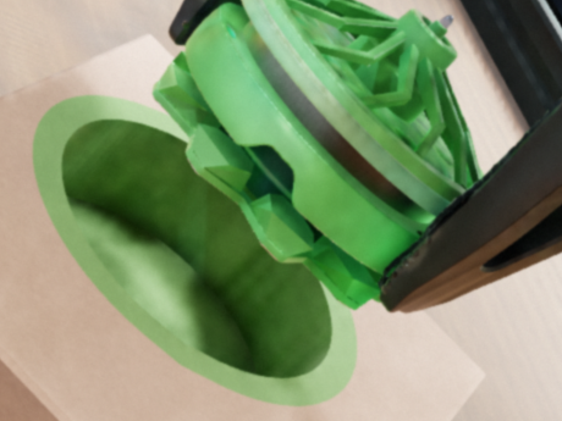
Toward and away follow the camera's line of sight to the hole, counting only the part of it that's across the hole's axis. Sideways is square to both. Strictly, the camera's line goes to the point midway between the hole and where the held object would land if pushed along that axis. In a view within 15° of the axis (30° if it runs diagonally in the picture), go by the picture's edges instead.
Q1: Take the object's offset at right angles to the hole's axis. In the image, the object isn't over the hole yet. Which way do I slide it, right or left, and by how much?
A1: Left, 1.7 mm
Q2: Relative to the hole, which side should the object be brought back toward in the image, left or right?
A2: Left
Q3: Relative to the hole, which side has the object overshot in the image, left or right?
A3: Right
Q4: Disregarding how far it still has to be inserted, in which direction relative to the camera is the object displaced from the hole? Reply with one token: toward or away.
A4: away
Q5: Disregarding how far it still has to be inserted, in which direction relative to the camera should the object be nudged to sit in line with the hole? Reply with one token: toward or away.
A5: toward
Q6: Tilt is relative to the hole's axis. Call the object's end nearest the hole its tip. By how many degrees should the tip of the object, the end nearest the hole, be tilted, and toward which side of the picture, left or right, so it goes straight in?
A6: 3° to the right
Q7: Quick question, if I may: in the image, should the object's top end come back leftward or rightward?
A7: It should come back 3° leftward.
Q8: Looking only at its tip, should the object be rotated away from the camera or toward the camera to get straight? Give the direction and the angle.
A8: Away from the camera, 11°
